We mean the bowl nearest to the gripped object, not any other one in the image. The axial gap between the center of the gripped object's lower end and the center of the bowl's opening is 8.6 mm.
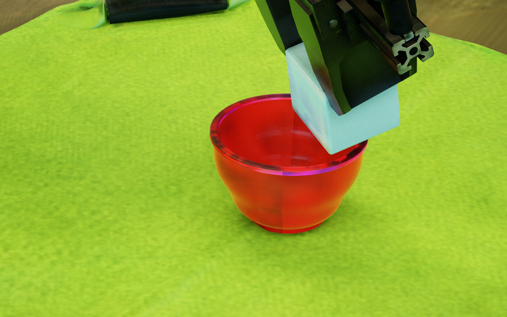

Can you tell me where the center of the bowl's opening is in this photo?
(289, 130)
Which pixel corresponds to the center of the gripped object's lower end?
(345, 117)
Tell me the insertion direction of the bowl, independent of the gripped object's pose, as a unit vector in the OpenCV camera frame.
[-0.02, 0.87, 0.50]
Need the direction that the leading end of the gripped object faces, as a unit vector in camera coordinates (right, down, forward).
[0.11, 0.72, 0.69]
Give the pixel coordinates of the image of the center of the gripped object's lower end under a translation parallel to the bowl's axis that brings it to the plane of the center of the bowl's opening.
(344, 143)
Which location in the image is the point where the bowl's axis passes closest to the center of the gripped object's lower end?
(290, 104)
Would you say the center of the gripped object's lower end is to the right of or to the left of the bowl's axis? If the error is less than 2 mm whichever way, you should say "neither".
Right
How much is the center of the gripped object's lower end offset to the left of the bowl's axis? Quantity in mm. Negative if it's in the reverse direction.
-16.5
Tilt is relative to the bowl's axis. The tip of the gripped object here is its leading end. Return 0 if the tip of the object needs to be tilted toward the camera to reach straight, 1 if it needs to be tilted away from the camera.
0
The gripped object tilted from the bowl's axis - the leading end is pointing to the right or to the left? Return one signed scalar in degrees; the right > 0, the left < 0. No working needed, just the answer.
6.7
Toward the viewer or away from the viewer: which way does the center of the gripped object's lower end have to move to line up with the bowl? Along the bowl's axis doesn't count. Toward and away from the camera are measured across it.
Away
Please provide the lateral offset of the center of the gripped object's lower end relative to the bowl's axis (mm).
17.8
